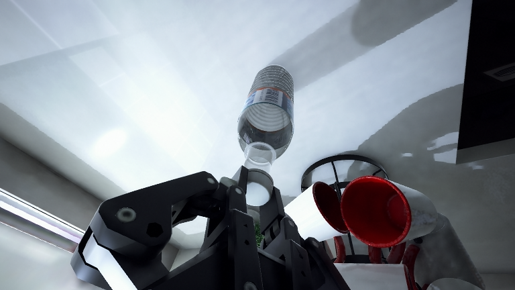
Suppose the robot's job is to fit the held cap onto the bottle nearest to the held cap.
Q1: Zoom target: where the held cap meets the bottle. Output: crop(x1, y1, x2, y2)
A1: crop(210, 130, 310, 230)
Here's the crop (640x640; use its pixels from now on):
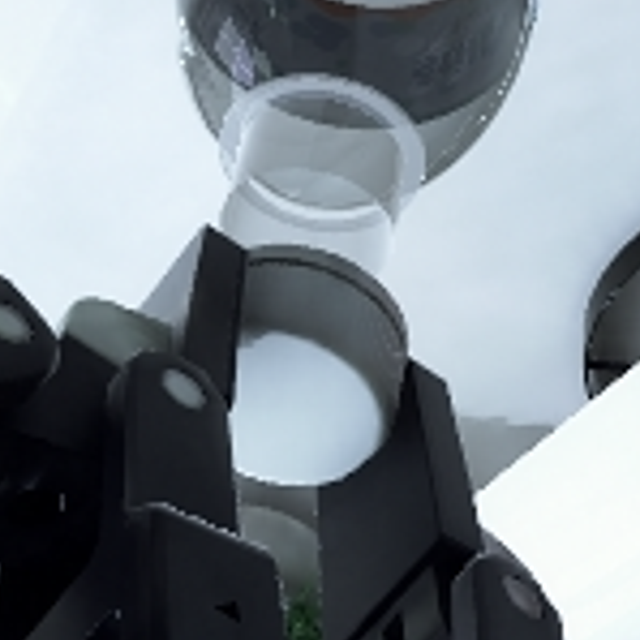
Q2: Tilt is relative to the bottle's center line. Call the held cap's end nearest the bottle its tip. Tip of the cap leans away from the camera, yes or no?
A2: Yes
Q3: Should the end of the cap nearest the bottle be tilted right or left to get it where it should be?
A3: left
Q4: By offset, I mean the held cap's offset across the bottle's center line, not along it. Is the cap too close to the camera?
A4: No.
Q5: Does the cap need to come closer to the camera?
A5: Yes.
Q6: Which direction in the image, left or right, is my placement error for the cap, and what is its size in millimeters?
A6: Right, 1.5 mm
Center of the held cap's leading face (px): (298, 330)
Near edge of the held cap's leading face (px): (316, 247)
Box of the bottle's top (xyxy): [217, 81, 425, 235]
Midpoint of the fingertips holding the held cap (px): (283, 353)
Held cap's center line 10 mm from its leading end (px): (283, 382)
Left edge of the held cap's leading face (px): (191, 303)
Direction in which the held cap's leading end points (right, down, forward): [0.19, -0.52, 0.83]
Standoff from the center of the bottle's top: 29.1 mm
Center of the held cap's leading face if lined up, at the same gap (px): (291, 309)
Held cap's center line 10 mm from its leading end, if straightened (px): (287, 390)
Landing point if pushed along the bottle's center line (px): (326, 182)
